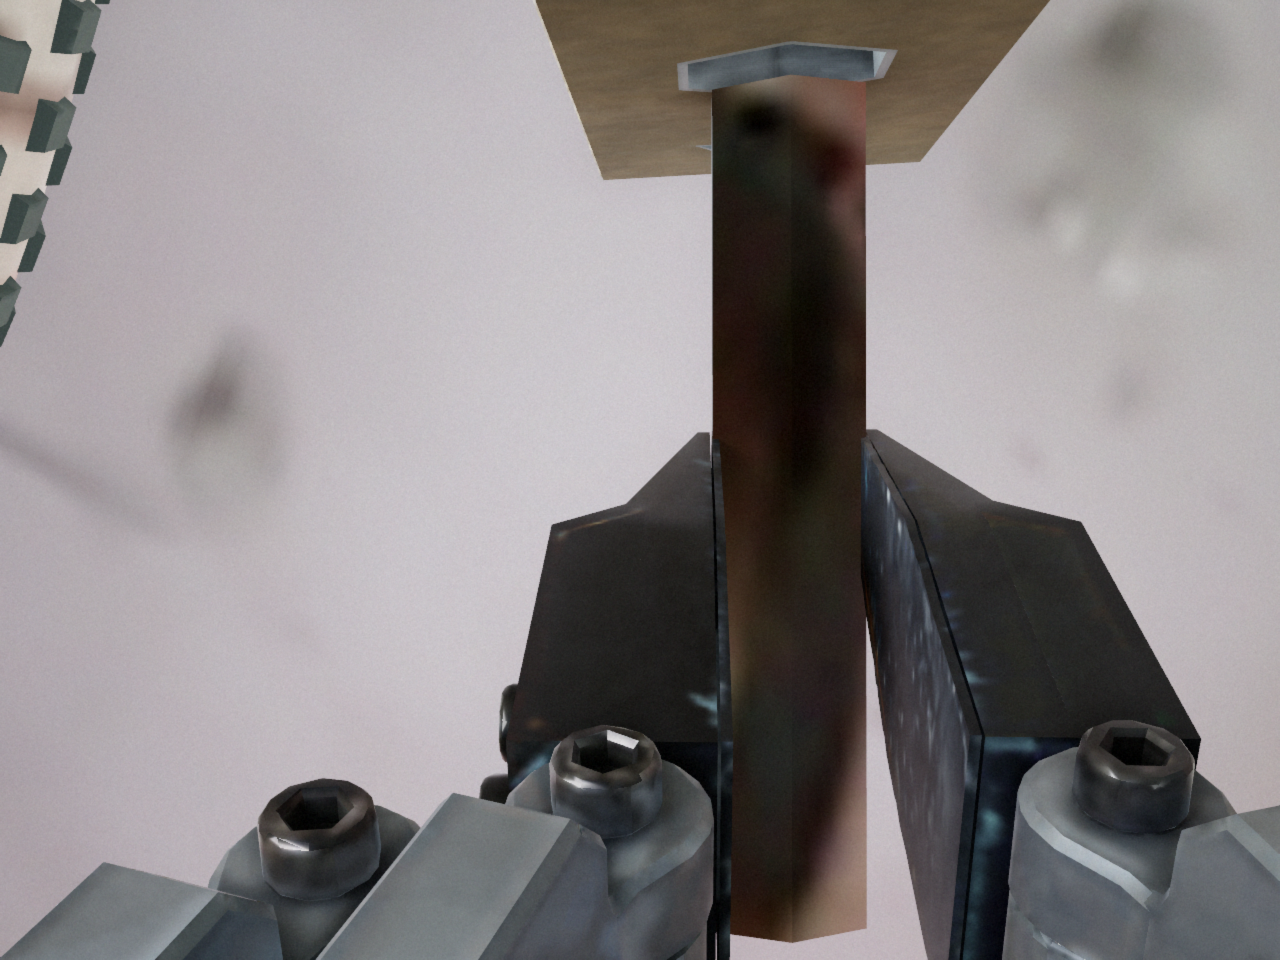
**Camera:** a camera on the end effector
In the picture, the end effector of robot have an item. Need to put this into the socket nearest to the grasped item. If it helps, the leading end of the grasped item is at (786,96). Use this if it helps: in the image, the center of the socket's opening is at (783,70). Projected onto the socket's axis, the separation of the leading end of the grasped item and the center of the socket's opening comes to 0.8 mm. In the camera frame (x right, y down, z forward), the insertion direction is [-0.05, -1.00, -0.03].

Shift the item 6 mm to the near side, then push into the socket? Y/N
No. Tilt the item's rear end 2 degrees to the far side, pivoting on its leading end. Then make that move, and push it straight in.
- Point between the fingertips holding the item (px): (783,454)
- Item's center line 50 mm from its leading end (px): (806,651)
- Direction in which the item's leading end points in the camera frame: [-0.04, -1.00, 0.01]
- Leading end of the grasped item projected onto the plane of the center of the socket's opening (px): (785,88)
